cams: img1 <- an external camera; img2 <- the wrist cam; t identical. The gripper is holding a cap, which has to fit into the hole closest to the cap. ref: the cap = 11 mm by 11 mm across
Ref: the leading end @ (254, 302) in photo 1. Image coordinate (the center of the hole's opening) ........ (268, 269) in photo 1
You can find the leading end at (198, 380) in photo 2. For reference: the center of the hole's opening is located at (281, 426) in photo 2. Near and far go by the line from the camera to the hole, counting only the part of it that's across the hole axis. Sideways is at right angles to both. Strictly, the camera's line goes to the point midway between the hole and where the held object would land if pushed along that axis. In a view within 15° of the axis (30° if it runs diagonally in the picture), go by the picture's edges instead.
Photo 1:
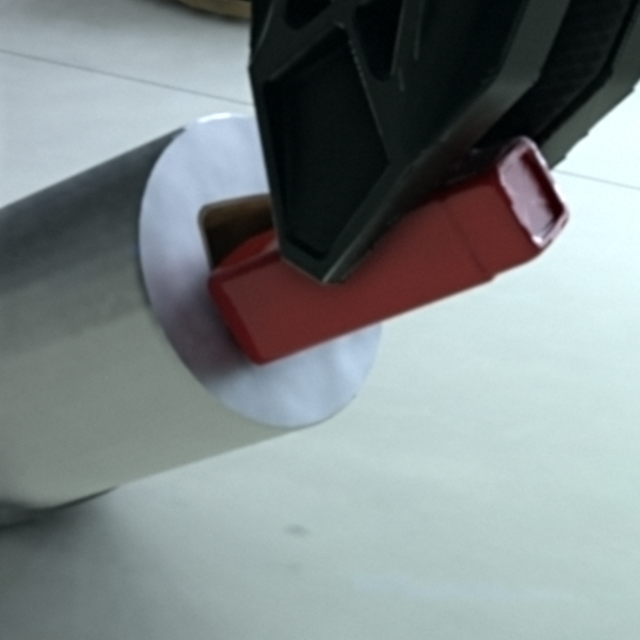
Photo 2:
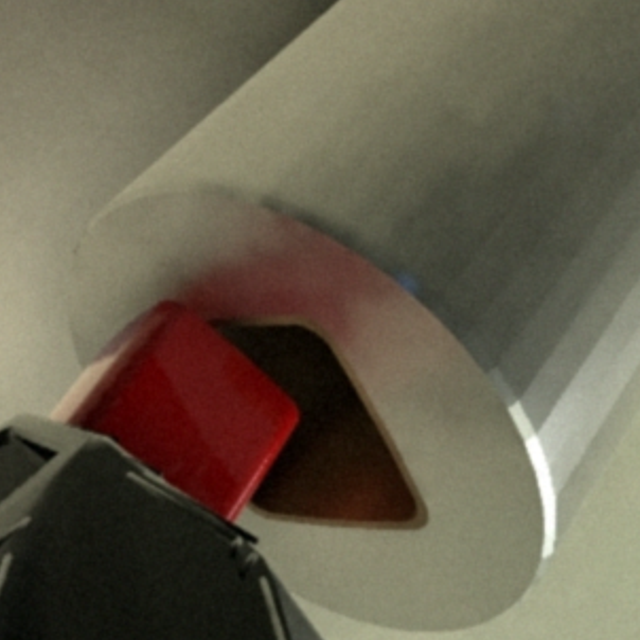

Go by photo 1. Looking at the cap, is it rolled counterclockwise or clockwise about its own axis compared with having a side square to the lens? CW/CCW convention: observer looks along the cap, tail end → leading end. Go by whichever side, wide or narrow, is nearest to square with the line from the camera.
Counterclockwise

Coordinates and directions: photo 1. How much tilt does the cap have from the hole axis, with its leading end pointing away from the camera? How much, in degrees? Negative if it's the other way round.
-6

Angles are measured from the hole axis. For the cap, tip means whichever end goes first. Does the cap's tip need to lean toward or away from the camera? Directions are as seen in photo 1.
It needs to lean away from the camera.

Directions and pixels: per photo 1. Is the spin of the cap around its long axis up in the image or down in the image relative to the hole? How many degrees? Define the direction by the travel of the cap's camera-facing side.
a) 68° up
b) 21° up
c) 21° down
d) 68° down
c

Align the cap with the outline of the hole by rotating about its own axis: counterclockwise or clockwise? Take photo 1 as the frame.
Clockwise

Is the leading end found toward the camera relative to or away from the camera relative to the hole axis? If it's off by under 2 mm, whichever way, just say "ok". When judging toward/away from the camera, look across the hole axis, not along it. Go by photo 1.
Toward

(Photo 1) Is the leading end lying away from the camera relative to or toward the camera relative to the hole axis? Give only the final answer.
Toward
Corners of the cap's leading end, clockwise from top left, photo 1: (199, 281), (252, 233), (306, 322), (256, 374)
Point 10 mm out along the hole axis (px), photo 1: (336, 243)
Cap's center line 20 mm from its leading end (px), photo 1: (408, 242)
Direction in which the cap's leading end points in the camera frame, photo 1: [-0.84, 0.31, 0.45]
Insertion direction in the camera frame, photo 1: [-0.79, 0.27, 0.55]
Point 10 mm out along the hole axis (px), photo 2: (185, 541)
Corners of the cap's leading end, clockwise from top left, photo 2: (95, 349), (170, 287), (313, 414), (223, 462)
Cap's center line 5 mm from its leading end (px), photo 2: (155, 440)
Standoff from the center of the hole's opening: 0.12 cm
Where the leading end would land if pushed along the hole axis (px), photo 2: (210, 367)
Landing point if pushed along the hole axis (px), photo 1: (246, 305)
